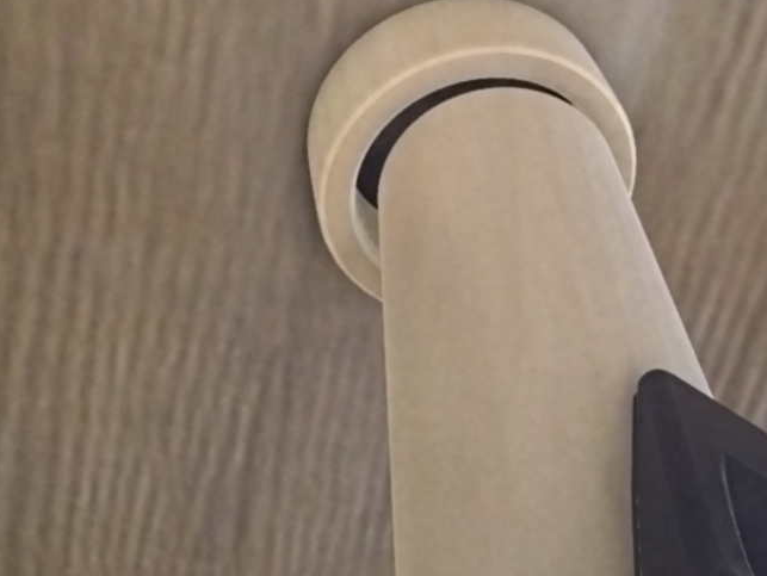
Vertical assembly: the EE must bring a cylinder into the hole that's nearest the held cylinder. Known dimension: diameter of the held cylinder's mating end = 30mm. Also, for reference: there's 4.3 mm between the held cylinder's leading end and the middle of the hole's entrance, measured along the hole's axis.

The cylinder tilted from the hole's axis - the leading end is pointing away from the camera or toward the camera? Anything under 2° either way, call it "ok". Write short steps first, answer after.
If it were straight, the cylinder would be seen about 37° from end-on
It's seen about 31° from end-on
Its rear end leans 37 - 31 = 6° toward the camera, so its leading end points away from the camera
Final answer: Away
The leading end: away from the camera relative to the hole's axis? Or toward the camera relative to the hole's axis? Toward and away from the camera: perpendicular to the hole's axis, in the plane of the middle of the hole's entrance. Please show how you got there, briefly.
Leading end at (498, 195), hole at (483, 193)
Gap along the axis ≈ 4.3 mm
Pushed straight in, it lands at (491, 176)
Its miss has a component of 13.1 px toward the camera
Scale that way ≈ 6.3 px/mm
Offset = 13.1 / 6.3 = 2.1 mm
Final answer: Toward
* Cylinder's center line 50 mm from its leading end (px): (564, 488)
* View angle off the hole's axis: 37°
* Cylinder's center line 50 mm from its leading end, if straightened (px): (624, 508)
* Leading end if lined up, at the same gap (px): (491, 213)
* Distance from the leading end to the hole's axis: 2.7 mm
